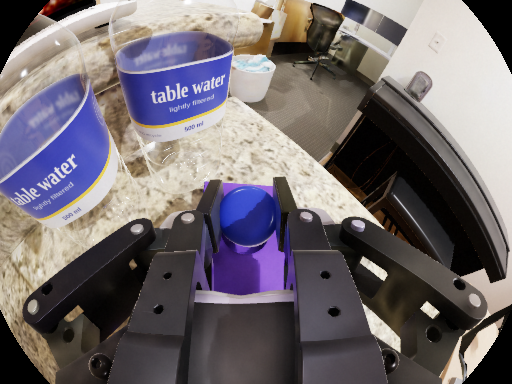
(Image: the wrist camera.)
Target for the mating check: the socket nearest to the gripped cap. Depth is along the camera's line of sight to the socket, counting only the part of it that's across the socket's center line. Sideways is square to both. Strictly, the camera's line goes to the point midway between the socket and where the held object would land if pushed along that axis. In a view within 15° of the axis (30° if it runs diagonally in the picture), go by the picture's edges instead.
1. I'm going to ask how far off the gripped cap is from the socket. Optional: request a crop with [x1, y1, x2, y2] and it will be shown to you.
[180, 180, 280, 280]
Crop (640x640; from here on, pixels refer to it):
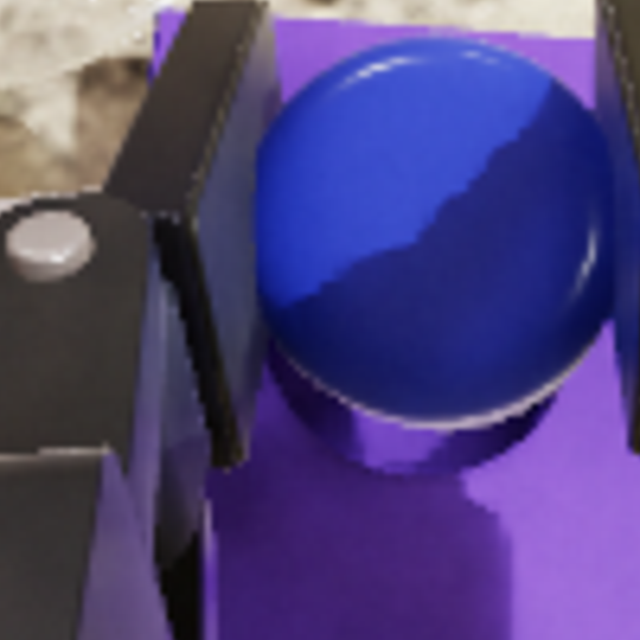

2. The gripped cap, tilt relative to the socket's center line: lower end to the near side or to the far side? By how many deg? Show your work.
Lower end at x=442, y=255
20 mm back along its center line: x=430, y=213
If it were straight, that would be at x=484, y=159
The difference has a component of 66.6 px to the near side
At about 11.94 px/mm, that's 66.6 / 11.94 = 5.6 mm
Its tail end leans asin(5.6 / 20) = 16° that way, so its lower end points to the far side
Final answer: 16 degrees to the far side

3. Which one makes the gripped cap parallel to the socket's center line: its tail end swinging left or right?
right

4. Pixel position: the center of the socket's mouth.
x=418, y=321

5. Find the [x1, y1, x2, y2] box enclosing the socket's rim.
[260, 179, 572, 475]

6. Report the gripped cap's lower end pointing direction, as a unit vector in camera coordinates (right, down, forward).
[0.01, 0.30, 0.96]

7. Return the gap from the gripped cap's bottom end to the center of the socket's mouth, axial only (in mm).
19.1

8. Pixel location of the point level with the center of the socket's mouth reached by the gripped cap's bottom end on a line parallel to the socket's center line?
x=413, y=322
